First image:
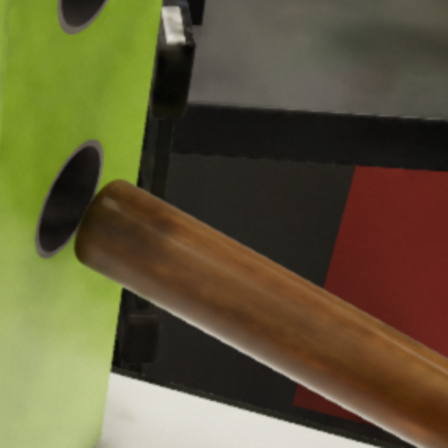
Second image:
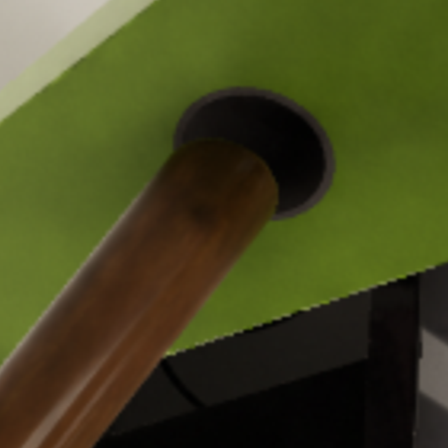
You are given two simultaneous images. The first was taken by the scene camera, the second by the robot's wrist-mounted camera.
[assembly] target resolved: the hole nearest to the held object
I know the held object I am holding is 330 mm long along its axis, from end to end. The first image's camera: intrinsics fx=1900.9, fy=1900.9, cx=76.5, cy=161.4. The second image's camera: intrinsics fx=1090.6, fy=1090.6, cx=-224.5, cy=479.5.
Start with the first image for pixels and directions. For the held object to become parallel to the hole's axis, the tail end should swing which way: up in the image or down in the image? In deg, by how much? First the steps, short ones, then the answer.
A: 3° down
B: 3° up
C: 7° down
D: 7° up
Leading end at [92, 215]
50 mm back along its center line: [345, 356]
If it were straight, that would be at [350, 341]
The difference has a component of 15.5 px down in the image
At about 6.08 px/mm, that's 15.5 / 6.08 = 2.5 mm
Its tail end leans asin(2.5 / 50) = 3° that way, so its leading end points up in the image
Final answer: B

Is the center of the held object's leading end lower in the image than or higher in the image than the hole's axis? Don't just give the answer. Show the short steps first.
Leading end at [92, 215], hole at [70, 199]
Gap along the axis ≈ 5.1 mm
Pushed straight in, it lands at [67, 203]
Its miss has a component of 4.8 px down in the image
Scale that way ≈ 5.74 px/mm
Offset = 4.8 / 5.74 = 0.8 mm
Final answer: Lower

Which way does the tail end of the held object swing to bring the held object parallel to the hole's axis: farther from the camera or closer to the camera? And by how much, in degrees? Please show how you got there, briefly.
If it were straight, the held object would be seen about 70° from end-on
It's seen about 73° from end-on
Its tail end leans 73 - 70 = 3° farther from the camera, so its leading end points closer to the camera
Final answer: 3° closer
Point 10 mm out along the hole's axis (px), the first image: [118, 223]
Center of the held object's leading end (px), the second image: [227, 177]
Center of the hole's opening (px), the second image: [250, 157]
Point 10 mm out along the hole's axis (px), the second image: [216, 203]
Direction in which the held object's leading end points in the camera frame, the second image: [0.63, -0.73, 0.27]
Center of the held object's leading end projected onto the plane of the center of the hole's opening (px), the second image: [244, 154]
